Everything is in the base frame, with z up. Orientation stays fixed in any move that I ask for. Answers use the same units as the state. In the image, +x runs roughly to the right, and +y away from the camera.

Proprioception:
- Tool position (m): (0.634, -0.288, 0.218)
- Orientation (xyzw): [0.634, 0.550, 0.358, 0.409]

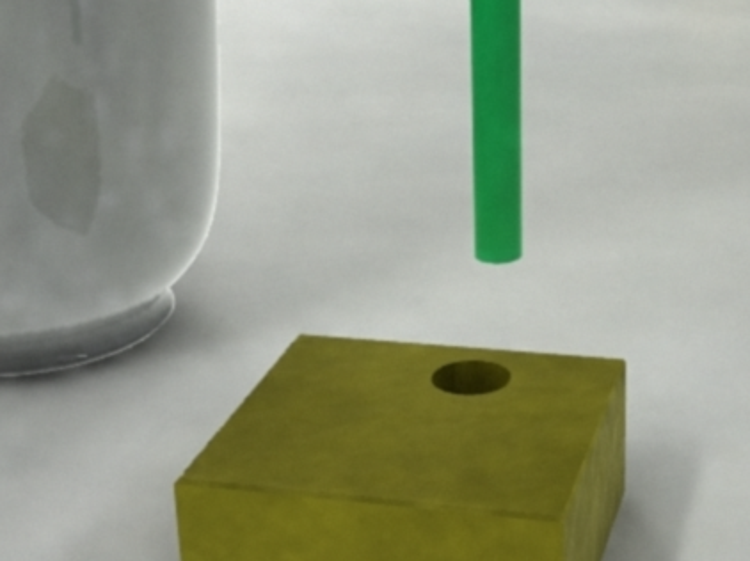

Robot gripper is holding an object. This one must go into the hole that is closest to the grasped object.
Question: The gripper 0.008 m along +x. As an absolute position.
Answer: (0.642, -0.288, 0.218)
